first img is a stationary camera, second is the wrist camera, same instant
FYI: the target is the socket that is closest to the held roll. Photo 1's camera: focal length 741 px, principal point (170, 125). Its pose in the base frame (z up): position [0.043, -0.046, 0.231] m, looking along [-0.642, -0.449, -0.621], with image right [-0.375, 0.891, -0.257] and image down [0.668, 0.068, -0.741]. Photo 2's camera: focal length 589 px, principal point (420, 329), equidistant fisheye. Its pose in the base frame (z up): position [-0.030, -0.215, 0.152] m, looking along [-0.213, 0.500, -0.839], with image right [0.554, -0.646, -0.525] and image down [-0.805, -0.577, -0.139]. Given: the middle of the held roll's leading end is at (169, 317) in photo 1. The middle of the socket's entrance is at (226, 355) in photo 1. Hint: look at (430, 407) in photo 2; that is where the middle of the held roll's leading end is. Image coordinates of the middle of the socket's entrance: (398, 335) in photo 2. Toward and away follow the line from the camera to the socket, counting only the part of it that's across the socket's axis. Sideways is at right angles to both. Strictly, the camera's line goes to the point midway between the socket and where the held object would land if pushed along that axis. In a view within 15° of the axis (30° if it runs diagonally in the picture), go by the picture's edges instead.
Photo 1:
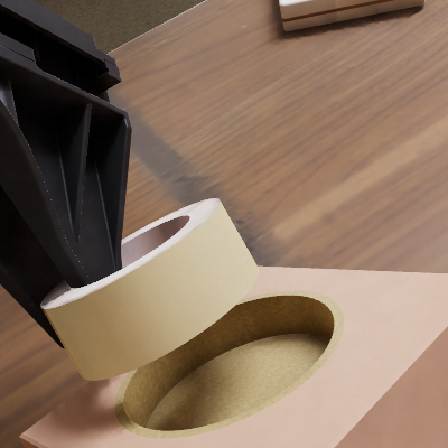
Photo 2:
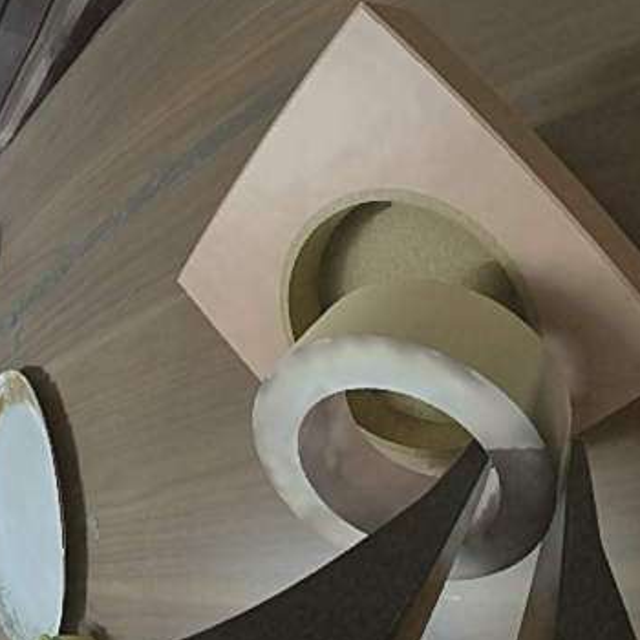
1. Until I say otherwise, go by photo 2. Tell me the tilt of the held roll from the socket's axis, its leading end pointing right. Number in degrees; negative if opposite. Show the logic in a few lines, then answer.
Leading end at (430, 407)
20 mm back along its center line: (403, 459)
If it were straight, that would be at (393, 452)
The difference has a component of 12.2 px right
At about 4.48 px/mm, that's 12.2 / 4.48 = 2.7 mm
Its back end leans asin(2.7 / 20) = 8° that way, so its leading end points left
Final answer: -8
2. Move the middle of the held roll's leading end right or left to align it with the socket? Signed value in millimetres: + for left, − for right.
19.0
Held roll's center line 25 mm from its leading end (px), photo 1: (132, 254)
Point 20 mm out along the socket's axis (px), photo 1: (202, 301)
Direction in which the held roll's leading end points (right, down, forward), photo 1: [0.49, 0.87, 0.04]
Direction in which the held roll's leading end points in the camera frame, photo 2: [0.31, -0.47, 0.83]
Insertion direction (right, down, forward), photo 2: [0.42, -0.39, 0.82]
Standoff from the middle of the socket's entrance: 14.6 mm
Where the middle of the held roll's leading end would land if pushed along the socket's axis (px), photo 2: (452, 380)
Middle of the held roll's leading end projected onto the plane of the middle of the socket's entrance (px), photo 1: (186, 354)
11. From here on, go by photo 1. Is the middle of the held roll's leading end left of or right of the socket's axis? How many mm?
Left, 12.0 mm
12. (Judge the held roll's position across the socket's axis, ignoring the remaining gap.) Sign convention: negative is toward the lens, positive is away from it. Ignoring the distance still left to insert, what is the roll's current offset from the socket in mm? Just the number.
14.8
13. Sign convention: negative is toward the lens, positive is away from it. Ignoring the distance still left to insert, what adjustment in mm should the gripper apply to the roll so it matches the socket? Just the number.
-14.8
